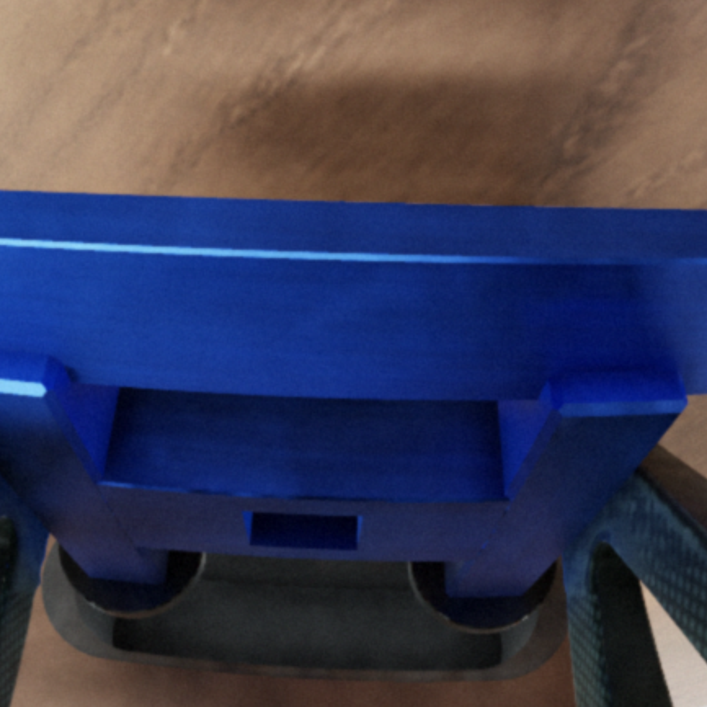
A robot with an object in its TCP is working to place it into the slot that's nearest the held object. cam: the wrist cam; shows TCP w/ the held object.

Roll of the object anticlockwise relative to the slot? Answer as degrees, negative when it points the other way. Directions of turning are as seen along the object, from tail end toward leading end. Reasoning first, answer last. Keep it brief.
Across its leading end, its midline runs from [65, 542] to [550, 562]
Matched to the slot, that would run from [66, 539] to [550, 564]
So it's rolled about 1° anticlockwise
Final answer: +1

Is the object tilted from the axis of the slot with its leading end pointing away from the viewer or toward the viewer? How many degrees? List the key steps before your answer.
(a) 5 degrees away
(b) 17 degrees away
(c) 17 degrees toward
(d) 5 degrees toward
If it were straight, the object would be seen about 21° from end-on
It's seen about 16° from end-on
Its tail end leans 21 - 16 = 5° toward the viewer, so its leading end points away from the viewer
Final answer: a

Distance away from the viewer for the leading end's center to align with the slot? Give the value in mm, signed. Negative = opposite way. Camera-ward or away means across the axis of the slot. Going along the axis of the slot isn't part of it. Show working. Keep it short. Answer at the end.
Leading end at [306, 563], slot at [305, 595]
Gap along the axis ≈ 13.7 mm
Pushed straight in, it lands at [307, 592]
Its miss has a component of 3.2 px away from the viewer
Scale that way ≈ 5.58 px/mm
Offset = 3.2 / 5.58 = 0.6 mm
Final answer: -0.6

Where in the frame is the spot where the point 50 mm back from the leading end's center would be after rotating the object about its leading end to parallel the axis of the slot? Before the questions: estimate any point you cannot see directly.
[303, 380]

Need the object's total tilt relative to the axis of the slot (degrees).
5 degrees
